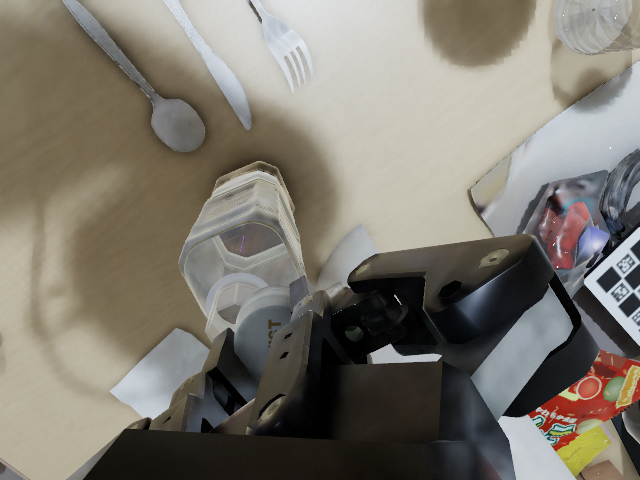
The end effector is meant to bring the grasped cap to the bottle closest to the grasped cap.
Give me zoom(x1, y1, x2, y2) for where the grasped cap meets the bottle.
zoom(150, 190, 380, 420)
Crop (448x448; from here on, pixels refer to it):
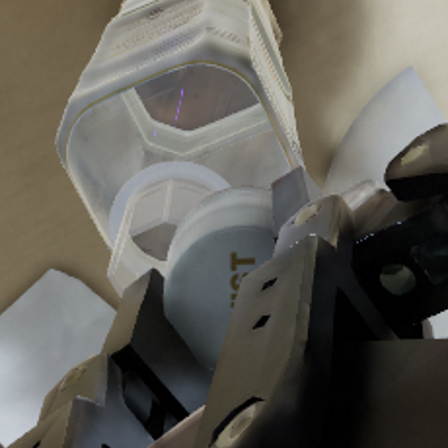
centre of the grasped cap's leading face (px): (243, 260)
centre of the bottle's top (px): (170, 271)
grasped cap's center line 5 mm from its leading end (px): (243, 268)
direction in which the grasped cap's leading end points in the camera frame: [-0.10, -0.16, 0.98]
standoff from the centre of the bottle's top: 5.9 mm
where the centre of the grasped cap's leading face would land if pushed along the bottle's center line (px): (242, 246)
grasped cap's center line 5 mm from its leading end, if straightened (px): (243, 273)
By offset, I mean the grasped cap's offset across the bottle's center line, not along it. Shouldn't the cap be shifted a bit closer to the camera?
No
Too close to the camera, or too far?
Too close.
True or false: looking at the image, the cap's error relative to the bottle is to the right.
True
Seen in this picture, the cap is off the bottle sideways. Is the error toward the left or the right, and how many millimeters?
Toward the right, 15.1 mm
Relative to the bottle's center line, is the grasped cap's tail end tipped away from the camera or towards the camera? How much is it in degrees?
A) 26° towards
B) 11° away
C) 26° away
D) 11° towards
D
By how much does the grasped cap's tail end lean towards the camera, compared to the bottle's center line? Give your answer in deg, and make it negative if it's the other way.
11
